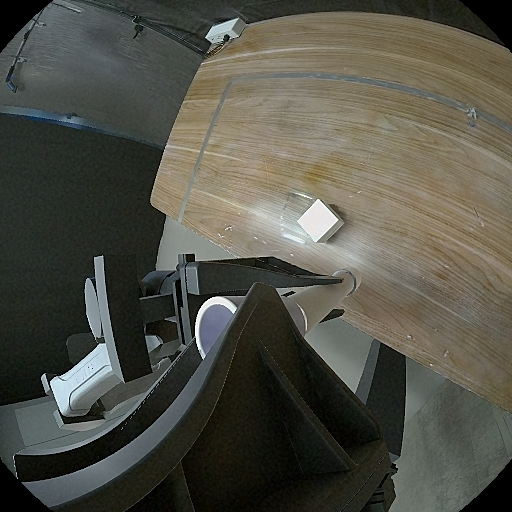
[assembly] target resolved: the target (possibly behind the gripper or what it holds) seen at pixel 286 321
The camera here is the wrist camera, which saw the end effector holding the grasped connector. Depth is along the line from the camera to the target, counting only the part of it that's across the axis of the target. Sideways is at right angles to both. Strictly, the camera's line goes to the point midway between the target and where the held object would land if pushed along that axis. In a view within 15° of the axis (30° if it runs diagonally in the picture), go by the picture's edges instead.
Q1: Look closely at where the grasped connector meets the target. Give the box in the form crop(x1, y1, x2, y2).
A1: crop(190, 240, 330, 380)
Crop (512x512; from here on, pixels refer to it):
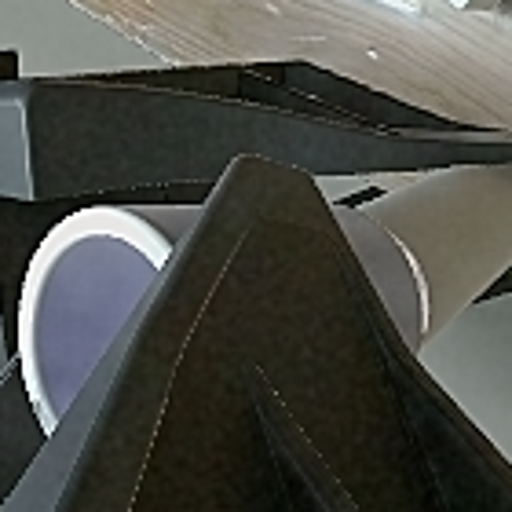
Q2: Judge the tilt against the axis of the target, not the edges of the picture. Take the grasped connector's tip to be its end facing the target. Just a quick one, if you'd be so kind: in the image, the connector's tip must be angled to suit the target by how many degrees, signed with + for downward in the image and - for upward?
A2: -11°
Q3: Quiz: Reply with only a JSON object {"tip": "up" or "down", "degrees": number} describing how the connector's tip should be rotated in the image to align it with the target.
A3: {"tip": "up", "degrees": 11}
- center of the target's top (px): (351, 299)
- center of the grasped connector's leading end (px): (326, 312)
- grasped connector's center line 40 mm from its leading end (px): (126, 351)
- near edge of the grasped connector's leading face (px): (411, 259)
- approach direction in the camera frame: [0.56, -0.04, 0.83]
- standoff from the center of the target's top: 8.3 mm
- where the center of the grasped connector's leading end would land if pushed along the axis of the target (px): (351, 297)
